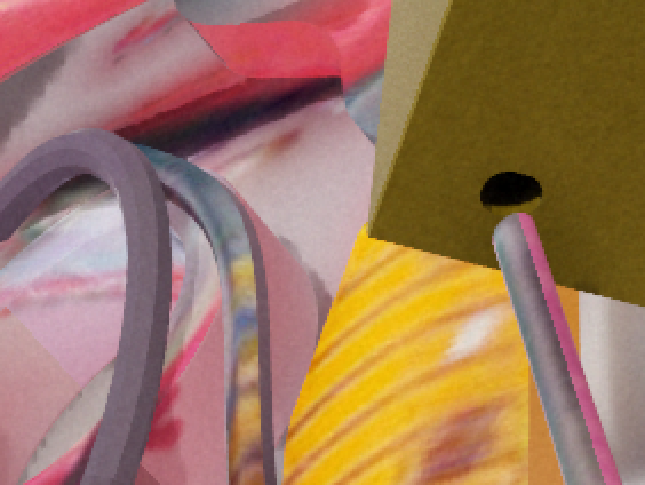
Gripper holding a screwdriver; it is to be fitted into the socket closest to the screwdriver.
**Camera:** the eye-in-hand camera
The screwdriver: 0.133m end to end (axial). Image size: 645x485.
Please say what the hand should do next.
Swing the screwdriver's back end 13 degrees left and 4 degrees to the far side, pivoting on its leading end. Then guide it straight in.
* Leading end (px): (513, 231)
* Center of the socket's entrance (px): (511, 194)
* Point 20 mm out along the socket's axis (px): (505, 359)
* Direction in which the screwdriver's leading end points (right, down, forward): [-0.18, -0.49, 0.85]
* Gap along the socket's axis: 5.1 mm
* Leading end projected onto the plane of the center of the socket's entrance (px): (514, 192)
